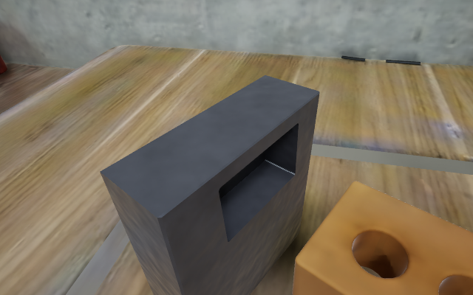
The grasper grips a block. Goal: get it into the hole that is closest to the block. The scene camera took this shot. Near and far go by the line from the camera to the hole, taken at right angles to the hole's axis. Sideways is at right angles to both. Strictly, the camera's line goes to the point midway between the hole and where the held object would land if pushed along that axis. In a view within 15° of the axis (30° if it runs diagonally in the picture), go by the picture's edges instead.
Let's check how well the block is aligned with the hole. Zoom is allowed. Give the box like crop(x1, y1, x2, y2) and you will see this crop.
crop(170, 5, 460, 295)
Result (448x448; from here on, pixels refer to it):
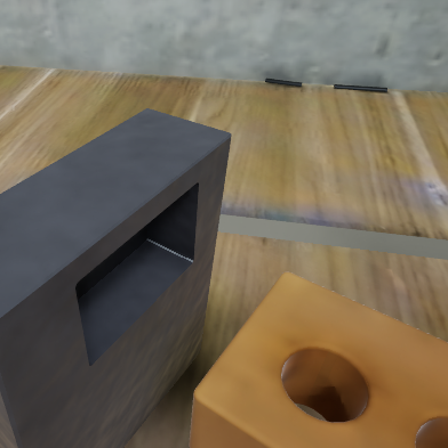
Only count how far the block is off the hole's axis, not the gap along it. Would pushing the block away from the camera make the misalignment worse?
Yes
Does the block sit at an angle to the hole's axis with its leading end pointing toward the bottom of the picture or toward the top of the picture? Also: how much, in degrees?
1° up
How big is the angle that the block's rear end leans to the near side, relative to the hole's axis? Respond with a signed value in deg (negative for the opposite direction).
0
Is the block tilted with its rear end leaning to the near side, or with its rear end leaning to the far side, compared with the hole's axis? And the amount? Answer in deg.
0°
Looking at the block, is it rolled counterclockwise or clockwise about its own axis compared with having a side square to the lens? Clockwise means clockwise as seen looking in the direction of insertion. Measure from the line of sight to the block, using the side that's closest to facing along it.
Clockwise
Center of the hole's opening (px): (146, 271)
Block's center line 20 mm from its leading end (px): (308, 397)
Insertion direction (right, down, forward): [-0.76, -0.37, 0.53]
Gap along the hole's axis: 31.3 mm
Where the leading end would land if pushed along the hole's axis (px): (145, 302)
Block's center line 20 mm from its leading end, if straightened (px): (309, 396)
